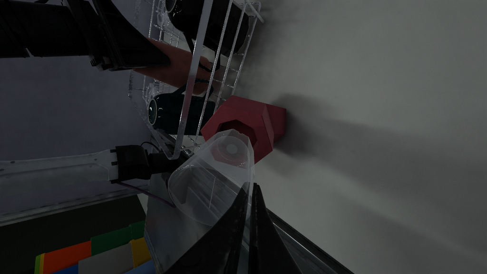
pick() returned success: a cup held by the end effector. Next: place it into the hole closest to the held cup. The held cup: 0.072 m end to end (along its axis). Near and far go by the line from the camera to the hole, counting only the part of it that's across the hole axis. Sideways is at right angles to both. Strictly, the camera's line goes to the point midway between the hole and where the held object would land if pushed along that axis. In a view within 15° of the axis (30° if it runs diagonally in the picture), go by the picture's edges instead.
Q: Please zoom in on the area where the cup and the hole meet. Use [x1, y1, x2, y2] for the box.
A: [160, 90, 280, 210]
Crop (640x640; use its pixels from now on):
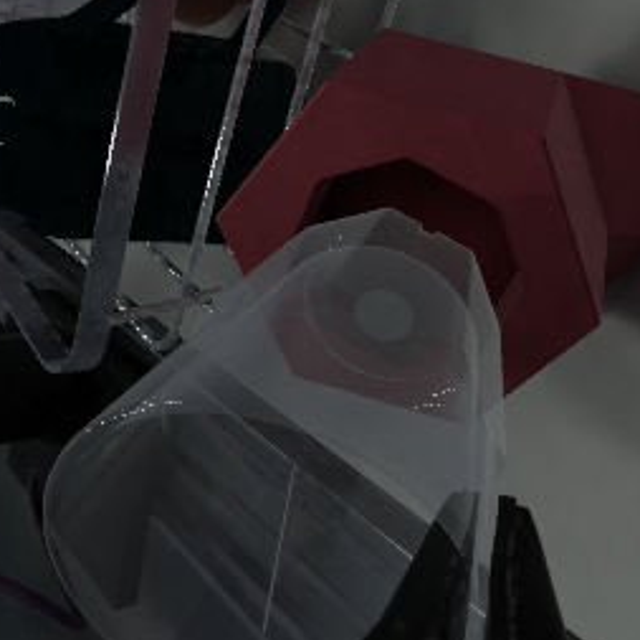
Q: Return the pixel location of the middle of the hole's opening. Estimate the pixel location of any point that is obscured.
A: (402, 271)
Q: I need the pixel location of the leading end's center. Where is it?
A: (387, 308)
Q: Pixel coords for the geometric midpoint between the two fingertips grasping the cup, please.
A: (488, 489)
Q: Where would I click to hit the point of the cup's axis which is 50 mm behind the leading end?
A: (311, 476)
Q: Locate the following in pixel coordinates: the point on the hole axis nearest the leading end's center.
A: (385, 306)
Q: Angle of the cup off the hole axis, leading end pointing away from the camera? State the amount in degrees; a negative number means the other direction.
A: +1
